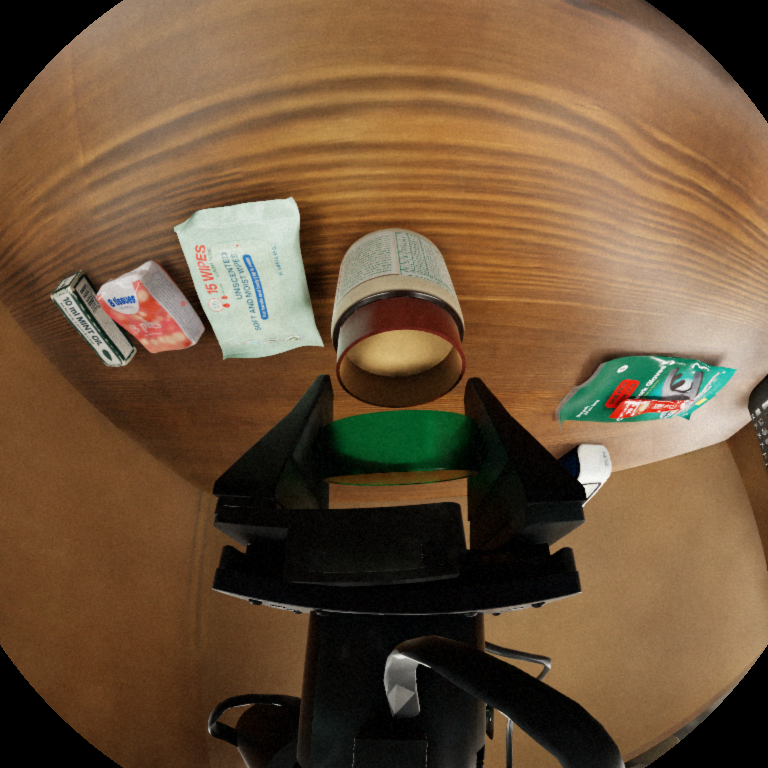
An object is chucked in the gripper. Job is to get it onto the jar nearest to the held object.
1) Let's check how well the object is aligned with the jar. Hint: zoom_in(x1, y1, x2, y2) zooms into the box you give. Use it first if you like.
zoom_in(290, 320, 510, 540)
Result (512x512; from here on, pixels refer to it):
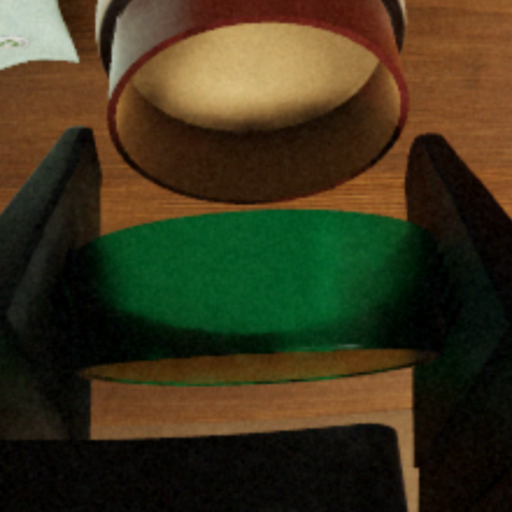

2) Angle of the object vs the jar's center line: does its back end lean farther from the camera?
yes

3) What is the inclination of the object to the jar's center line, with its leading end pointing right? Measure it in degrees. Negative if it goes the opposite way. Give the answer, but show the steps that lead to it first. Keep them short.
Leading end at (255, 262)
20 mm back along its center line: (260, 370)
If it were straight, that would be at (261, 364)
The difference has a component of 2.2 px left
At about 5.67 px/mm, that's 2.2 / 5.67 = 0.4 mm
Its back end leans asin(0.4 / 20) = 1° that way, so its leading end points right
So: 1

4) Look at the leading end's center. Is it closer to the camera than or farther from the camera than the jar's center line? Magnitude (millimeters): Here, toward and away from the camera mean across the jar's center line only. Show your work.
Leading end at (255, 262), jar at (259, 125)
Gap along the axis ≈ 25.3 mm
Pushed straight on, it lands at (247, 151)
Its miss has a component of 25.4 px farther from the camera
Scale that way ≈ 2.97 px/mm
Offset = 25.4 / 2.97 = 8.6 mm
So: farther, 8.6 mm

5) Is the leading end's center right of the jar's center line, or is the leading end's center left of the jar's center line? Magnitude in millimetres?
left, 2.8 mm

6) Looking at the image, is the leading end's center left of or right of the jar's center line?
left

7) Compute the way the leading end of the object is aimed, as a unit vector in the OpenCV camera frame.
[-0.03, -0.93, 0.38]

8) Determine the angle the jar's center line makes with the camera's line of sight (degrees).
53°
